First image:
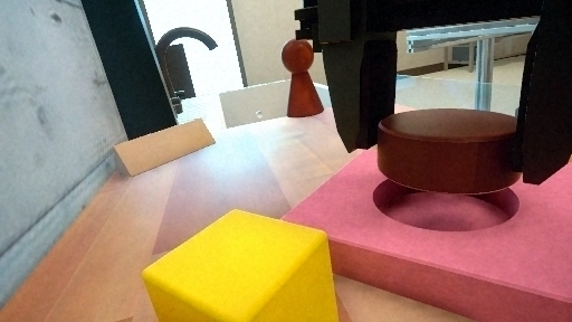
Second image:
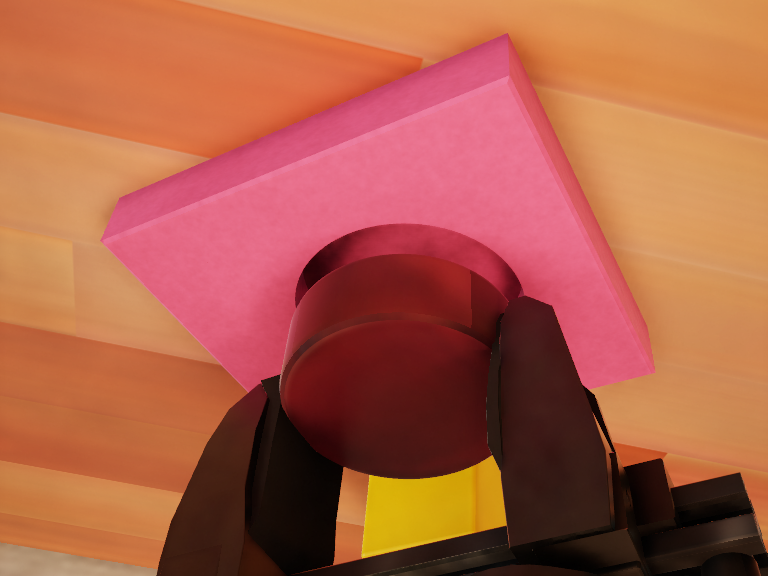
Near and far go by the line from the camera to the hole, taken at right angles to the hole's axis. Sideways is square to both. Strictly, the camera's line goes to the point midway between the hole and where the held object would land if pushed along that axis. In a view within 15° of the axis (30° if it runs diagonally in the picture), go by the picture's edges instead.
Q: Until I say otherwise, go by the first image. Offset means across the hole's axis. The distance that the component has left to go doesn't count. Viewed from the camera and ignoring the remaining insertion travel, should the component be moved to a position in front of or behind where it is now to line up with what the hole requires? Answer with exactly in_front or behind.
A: in_front
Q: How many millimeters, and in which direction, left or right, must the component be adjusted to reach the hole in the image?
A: 1 mm, left
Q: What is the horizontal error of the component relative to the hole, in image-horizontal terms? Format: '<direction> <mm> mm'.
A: right 1 mm
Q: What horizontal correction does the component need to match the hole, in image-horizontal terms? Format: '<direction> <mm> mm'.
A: left 1 mm
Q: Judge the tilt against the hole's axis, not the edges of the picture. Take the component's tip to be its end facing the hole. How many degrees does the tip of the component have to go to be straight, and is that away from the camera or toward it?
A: 2°, away from the camera
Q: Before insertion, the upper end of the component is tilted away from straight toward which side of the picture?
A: Right
